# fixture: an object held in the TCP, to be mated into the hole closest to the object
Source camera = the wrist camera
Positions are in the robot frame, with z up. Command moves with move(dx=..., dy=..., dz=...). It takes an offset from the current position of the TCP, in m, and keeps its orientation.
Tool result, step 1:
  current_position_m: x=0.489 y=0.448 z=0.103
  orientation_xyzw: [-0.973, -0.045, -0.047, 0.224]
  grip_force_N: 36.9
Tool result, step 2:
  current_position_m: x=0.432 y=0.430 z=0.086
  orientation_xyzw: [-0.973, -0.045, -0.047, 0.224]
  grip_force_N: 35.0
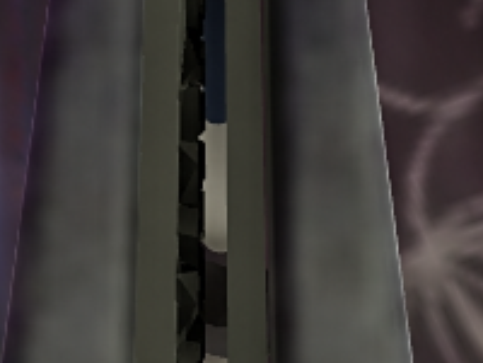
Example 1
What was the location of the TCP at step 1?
x=0.489 y=0.448 z=0.103
